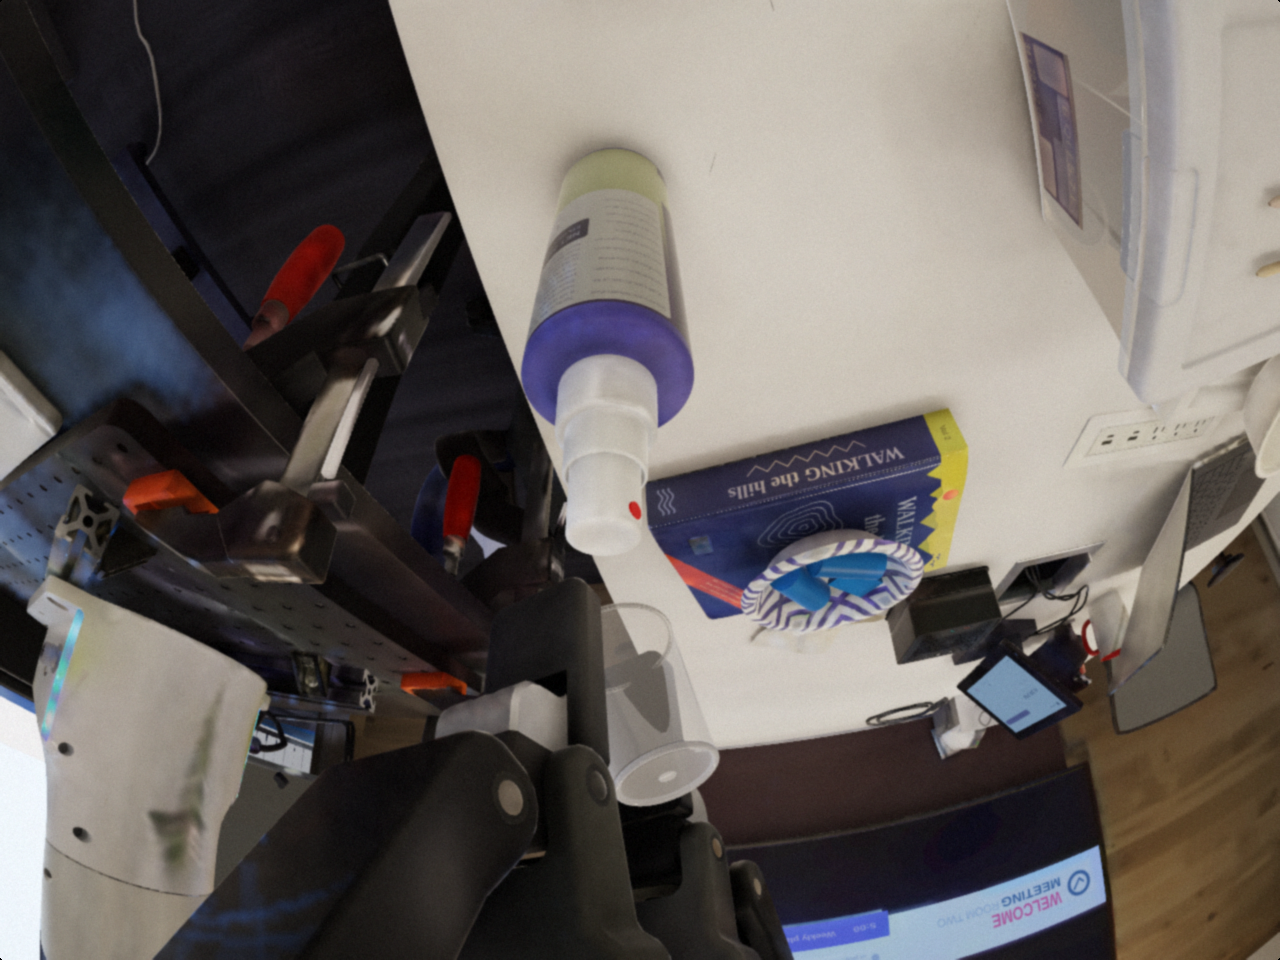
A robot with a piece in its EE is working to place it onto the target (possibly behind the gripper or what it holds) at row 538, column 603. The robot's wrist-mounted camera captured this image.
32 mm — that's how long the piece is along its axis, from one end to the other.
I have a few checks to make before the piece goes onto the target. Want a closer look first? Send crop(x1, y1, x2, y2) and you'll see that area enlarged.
crop(380, 430, 790, 840)
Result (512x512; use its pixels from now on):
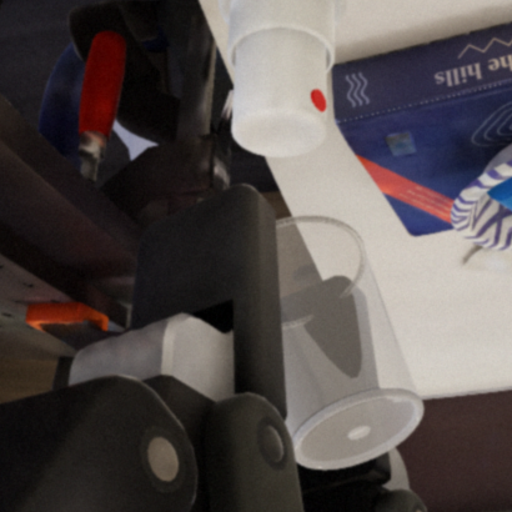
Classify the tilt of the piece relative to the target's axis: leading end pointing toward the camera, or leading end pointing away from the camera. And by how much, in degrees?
away, 24°
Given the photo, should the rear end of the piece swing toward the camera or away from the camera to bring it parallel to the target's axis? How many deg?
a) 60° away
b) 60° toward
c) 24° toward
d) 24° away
d
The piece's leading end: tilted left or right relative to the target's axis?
left
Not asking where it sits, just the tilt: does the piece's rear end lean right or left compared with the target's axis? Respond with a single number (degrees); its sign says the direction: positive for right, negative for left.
16
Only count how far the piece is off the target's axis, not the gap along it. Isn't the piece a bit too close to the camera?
Yes
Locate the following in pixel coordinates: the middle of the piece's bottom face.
[290, 274]
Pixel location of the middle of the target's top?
[279, 136]
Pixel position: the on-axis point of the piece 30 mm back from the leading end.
[355, 425]
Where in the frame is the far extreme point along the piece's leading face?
[298, 321]
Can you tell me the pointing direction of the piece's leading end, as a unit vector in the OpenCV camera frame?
[-0.32, -0.47, 0.82]
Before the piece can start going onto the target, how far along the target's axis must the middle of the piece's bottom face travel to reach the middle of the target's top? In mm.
27.4 mm
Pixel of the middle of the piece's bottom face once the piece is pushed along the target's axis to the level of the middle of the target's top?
[290, 131]
